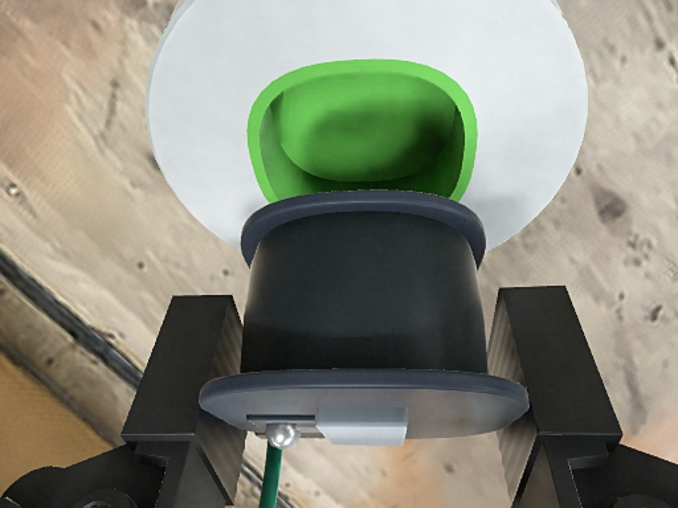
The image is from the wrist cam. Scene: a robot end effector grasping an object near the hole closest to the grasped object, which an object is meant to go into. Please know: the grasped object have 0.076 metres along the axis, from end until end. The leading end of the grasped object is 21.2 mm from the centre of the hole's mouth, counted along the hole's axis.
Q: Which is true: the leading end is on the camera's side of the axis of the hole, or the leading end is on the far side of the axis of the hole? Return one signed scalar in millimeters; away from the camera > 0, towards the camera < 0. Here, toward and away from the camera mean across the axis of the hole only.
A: -2.4

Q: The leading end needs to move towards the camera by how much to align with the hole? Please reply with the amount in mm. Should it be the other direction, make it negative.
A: -2.4

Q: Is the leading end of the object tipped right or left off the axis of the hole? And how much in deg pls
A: Left, 0.7°

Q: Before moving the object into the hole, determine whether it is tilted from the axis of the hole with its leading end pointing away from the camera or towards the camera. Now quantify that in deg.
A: Towards, 12.2°

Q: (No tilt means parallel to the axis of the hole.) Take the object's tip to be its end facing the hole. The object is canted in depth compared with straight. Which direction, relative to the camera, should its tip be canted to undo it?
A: Away from the camera
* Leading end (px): [362, 253]
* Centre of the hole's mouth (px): [361, 161]
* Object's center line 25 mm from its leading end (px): [363, 452]
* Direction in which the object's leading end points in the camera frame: [0.02, -0.89, 0.45]
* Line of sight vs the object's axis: 63.3°
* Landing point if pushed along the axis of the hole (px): [363, 150]
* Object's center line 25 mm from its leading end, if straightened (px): [361, 440]
